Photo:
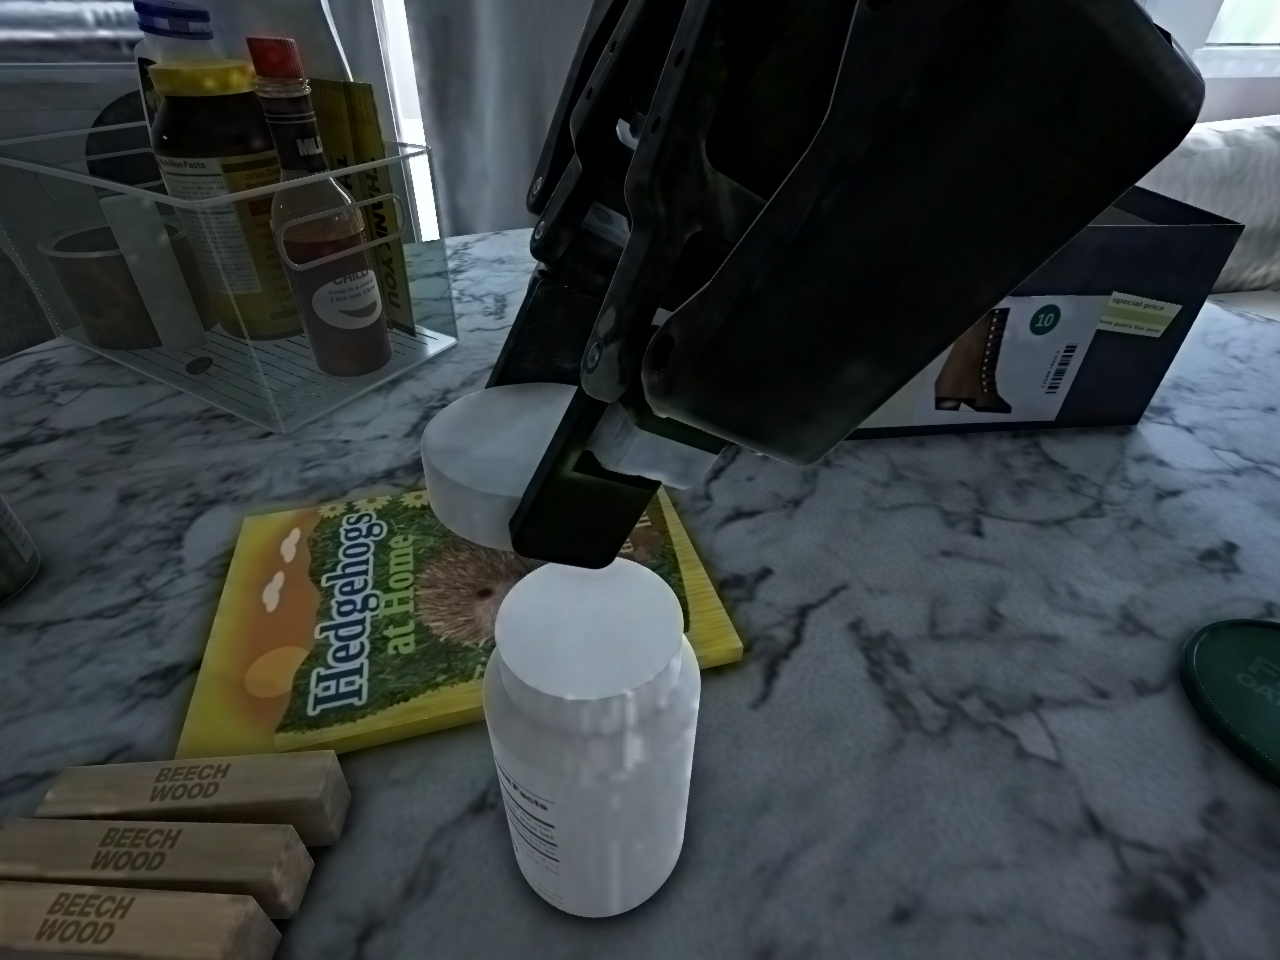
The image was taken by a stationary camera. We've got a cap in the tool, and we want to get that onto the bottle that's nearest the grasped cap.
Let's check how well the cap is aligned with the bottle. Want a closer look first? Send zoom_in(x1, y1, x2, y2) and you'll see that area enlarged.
zoom_in(330, 360, 720, 750)
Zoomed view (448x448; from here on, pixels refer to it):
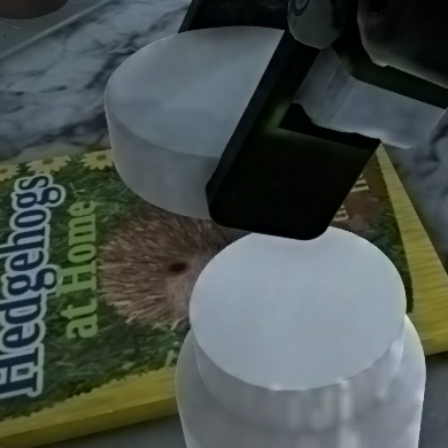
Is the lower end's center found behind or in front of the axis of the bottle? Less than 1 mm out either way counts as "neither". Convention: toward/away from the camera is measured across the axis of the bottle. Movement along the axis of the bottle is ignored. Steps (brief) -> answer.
Lower end at [238, 140], bottle at [298, 297]
Gap along the axis ≈ 21.9 mm
Pushed straight on, it lands at [246, 222]
Its miss has a component of 79.1 px away from the viewer
Scale that way ≈ 3.6 px/mm
Offset = 79.1 / 3.6 = 22.0 mm
So: Behind
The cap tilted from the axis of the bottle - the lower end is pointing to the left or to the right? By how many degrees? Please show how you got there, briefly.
Lower end at [238, 140]
10 mm back along its center line: [236, 96]
If it were straight, that would be at [234, 97]
The difference has a component of 2.4 px to the right
At about 5.42 px/mm, that's 2.4 / 5.42 = 0.4 mm
Its rear end leans asin(0.4 / 10) = 2° that way, so its lower end points to the left
So: Left, 2°
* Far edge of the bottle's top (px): [290, 223]
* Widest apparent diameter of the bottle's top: 217 px
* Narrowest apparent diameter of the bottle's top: 165 px
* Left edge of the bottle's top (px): [188, 308]
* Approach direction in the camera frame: [-0.01, 0.80, 0.60]
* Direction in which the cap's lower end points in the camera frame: [-0.06, 0.81, 0.58]
